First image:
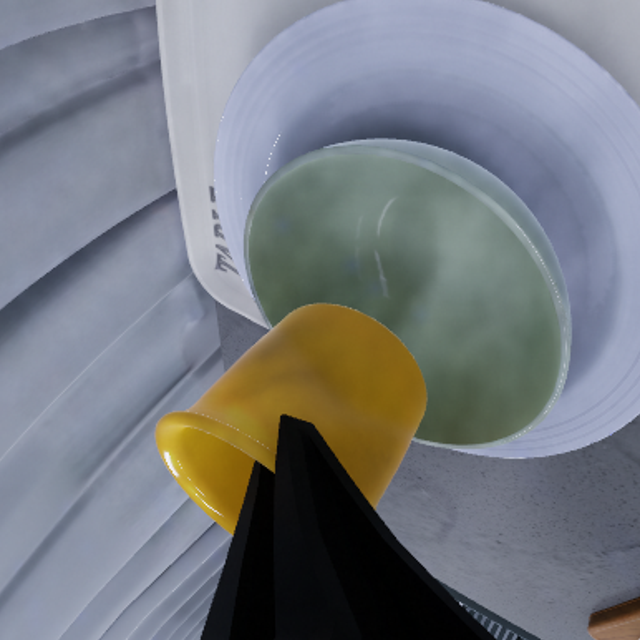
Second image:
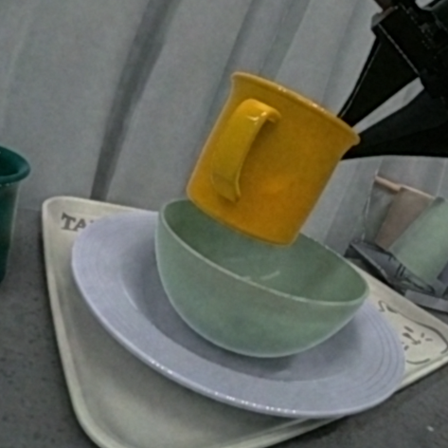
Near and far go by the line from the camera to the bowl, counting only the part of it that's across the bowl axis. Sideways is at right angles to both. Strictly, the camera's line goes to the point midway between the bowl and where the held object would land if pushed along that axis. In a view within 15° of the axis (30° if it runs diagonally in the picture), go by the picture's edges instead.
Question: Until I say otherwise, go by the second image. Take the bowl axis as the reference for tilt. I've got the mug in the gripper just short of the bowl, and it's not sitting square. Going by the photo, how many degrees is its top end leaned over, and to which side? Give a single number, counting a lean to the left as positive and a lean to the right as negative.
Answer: -6°
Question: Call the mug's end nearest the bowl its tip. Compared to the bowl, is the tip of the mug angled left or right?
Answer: Left.
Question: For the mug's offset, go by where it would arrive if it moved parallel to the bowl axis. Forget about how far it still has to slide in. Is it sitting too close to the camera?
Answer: Yes
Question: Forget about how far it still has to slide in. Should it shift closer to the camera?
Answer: No
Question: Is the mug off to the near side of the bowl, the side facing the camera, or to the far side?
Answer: near
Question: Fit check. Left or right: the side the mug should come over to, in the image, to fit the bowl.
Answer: Right
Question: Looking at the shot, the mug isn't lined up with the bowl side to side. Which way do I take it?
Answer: Right
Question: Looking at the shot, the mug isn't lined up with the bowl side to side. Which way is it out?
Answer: Left
